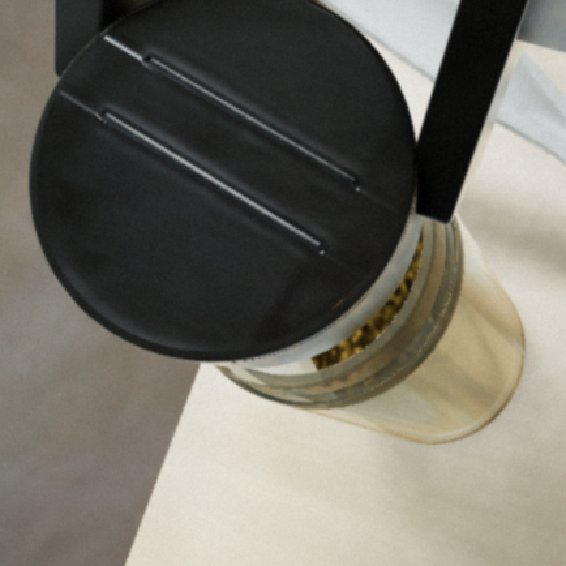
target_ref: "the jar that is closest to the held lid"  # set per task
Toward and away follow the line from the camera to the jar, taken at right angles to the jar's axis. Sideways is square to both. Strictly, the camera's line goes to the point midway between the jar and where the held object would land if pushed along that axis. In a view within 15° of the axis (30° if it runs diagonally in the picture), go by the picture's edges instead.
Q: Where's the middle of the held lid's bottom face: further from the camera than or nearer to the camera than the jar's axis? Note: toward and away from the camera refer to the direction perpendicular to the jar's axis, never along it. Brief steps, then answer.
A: Leading end at (257, 199), jar at (295, 243)
Gap along the axis ≈ 7.6 mm
Pushed straight on, it lands at (278, 216)
Its miss has a component of 30.7 px further from the camera
Scale that way ≈ 5.63 px/mm
Offset = 30.7 / 5.63 = 5.5 mm
Final answer: Further

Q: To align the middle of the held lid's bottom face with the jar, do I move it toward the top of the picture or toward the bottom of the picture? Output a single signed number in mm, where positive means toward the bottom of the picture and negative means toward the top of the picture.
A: 1.7

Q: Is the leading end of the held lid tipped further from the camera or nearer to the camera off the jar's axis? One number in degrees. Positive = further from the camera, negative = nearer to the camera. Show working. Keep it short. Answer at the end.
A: Leading end at (257, 199)
10 mm back along its center line: (239, 182)
If it were straight, that would be at (225, 173)
The difference has a component of 15.5 px nearer to the camera
At about 6.16 px/mm, that's 15.5 / 6.16 = 2.5 mm
Its back end leans asin(2.5 / 10) = 14° that way, so its leading end points further from the camera
Final answer: 14

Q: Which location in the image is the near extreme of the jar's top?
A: (402, 328)

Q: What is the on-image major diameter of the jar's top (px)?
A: 290

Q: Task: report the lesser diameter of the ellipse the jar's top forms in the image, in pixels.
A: 253

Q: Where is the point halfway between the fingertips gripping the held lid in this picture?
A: (276, 137)

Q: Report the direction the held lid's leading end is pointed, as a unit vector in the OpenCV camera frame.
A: [0.03, 0.18, 0.98]
